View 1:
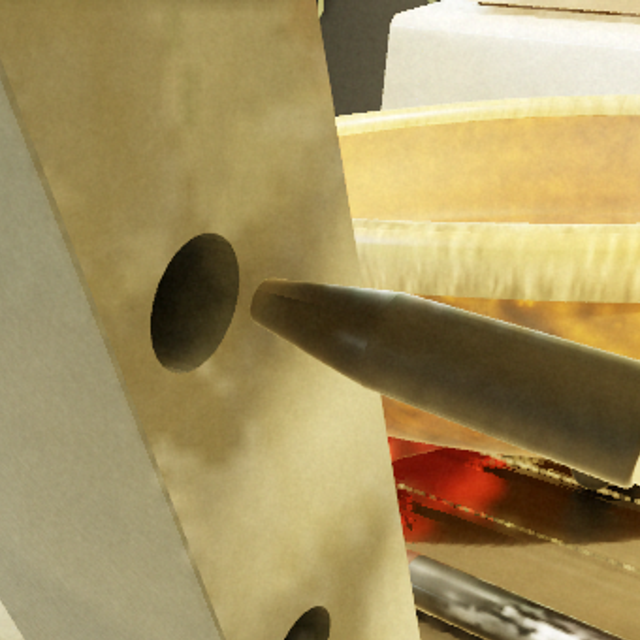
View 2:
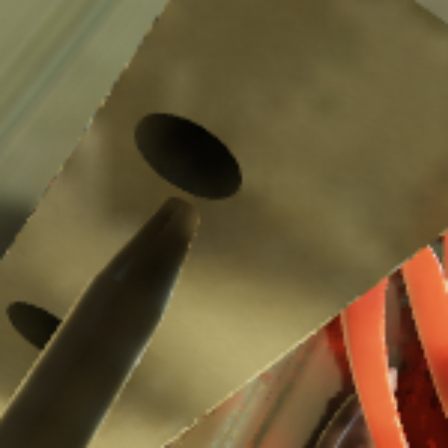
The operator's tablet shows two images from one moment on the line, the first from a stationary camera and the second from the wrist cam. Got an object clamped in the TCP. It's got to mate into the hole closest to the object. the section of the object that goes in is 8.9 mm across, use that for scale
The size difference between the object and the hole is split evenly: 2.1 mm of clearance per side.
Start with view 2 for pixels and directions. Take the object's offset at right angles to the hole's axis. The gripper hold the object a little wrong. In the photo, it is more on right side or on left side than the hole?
Right side
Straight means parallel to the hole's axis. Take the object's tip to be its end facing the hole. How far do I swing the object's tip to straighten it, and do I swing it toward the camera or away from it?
8°, away from the camera
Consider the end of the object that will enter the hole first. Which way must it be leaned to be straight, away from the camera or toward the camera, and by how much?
Away from the camera, 8°
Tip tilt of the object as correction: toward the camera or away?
As correction, the tip should be tilted 8° away from the camera.
